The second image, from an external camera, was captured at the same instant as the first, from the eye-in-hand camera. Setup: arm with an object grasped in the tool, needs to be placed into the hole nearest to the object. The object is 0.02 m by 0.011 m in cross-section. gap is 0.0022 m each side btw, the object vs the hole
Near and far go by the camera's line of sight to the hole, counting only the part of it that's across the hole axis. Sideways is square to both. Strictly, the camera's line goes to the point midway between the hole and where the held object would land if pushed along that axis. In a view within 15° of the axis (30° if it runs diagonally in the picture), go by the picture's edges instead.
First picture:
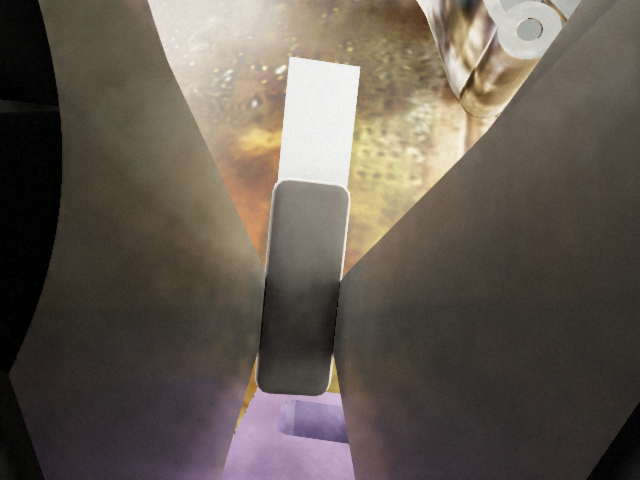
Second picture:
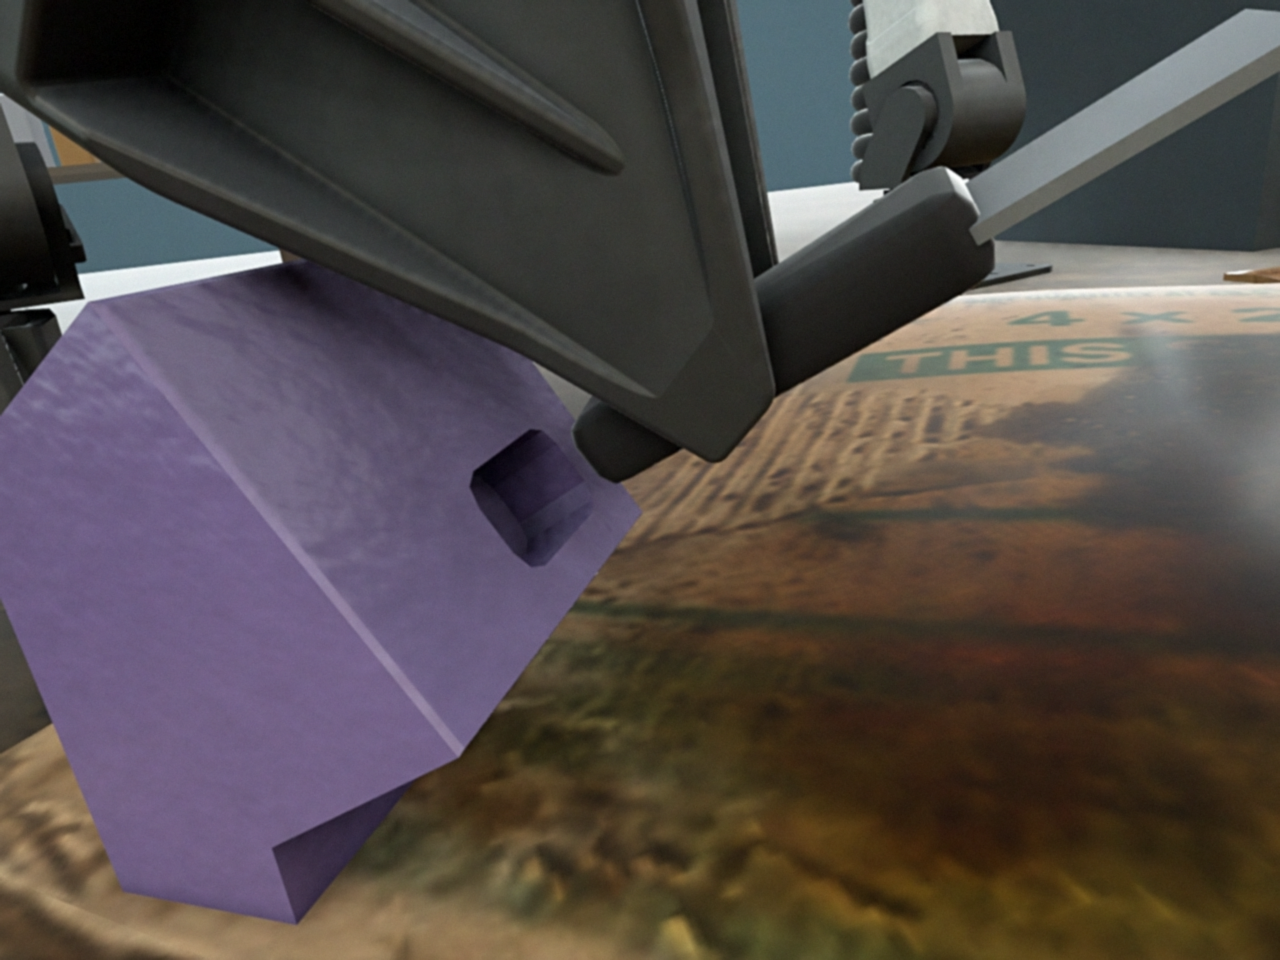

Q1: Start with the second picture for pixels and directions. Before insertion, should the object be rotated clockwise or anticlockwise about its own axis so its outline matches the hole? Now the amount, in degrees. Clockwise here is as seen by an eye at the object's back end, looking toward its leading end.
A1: clockwise, 10°
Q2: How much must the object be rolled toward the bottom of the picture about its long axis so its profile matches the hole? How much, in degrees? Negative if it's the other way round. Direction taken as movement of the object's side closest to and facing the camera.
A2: -10
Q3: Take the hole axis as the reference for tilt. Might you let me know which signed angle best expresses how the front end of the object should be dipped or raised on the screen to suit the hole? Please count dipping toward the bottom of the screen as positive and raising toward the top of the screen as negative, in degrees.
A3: +3°
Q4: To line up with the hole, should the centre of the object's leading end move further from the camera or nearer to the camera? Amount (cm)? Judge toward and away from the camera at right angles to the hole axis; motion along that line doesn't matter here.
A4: nearer, 0.88 cm
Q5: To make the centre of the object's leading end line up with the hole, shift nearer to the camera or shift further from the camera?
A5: nearer
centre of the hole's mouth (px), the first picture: (322, 420)
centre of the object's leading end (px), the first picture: (291, 389)
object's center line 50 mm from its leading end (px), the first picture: (310, 204)
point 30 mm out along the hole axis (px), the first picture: (331, 314)
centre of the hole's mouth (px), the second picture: (537, 493)
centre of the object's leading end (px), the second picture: (599, 436)
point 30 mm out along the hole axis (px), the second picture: (707, 379)
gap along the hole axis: 0.84 cm
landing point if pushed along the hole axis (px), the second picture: (557, 464)
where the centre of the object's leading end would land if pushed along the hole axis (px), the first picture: (289, 418)
